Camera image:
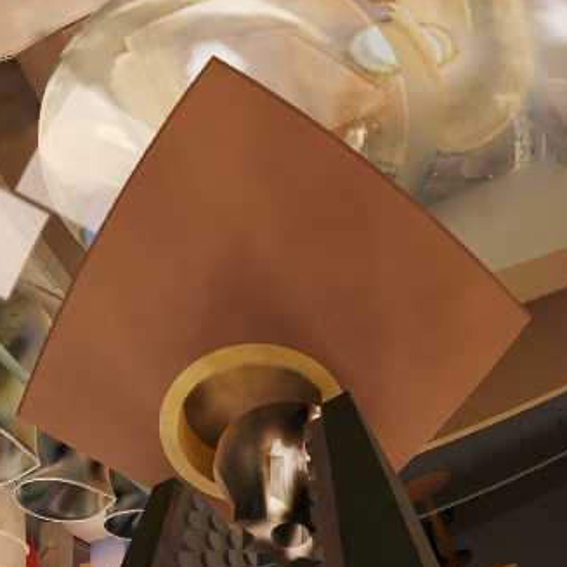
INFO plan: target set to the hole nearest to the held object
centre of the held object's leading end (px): [288, 464]
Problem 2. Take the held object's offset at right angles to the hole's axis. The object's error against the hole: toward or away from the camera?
Away
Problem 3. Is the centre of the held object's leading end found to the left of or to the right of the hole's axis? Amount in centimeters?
right, 0.54 cm
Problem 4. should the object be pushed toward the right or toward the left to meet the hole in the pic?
toward the left
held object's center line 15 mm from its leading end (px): [289, 522]
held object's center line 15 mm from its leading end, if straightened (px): [298, 521]
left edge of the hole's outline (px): [178, 441]
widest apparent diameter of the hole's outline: 155 px
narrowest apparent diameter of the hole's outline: 129 px
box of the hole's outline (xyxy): [176, 361, 331, 491]
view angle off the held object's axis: 38 degrees
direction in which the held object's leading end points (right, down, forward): [0.02, -0.43, 0.90]
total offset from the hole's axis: 0.75 cm
